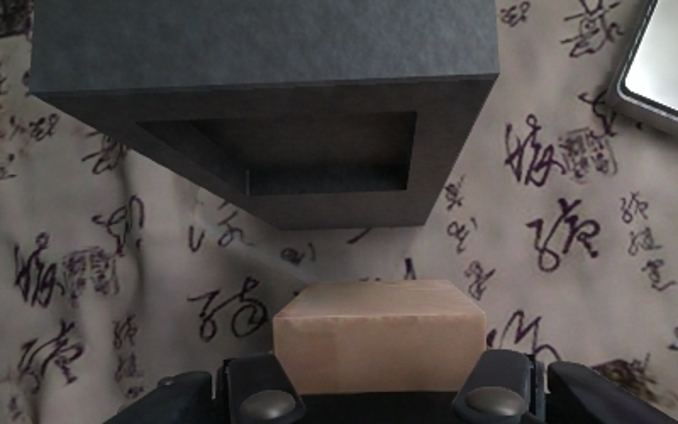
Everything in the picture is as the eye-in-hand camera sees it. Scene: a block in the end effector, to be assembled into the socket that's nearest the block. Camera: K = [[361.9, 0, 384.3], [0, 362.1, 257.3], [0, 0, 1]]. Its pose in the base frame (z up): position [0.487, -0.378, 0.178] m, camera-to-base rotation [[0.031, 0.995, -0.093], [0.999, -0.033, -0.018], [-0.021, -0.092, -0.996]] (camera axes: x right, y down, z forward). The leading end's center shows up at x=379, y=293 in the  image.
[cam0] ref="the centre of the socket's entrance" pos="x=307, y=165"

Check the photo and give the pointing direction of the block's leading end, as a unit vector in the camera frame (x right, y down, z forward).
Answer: [-0.02, -0.99, -0.10]
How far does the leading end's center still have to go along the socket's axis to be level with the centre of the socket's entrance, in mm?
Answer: 38.7 mm
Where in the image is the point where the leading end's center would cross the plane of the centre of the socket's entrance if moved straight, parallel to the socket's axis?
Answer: x=376, y=187
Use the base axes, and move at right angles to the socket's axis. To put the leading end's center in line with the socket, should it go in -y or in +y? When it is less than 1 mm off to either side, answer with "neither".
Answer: -y
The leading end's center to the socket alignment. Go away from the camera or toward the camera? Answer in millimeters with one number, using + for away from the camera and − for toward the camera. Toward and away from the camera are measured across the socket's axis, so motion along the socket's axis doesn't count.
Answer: -22.7
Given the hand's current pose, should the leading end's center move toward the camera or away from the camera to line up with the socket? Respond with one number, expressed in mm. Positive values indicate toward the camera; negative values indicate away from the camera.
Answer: 22.7
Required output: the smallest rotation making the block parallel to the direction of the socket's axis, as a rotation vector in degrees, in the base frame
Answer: [0, -11, 1]
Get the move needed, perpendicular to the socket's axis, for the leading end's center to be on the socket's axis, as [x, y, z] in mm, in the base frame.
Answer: [0.0, -19.3, 25.3]
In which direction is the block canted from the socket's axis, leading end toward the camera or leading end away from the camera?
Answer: toward
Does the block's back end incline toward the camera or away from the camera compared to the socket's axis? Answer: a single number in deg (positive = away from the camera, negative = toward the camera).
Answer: 11
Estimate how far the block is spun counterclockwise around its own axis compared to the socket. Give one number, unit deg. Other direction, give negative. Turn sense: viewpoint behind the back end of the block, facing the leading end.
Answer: -2
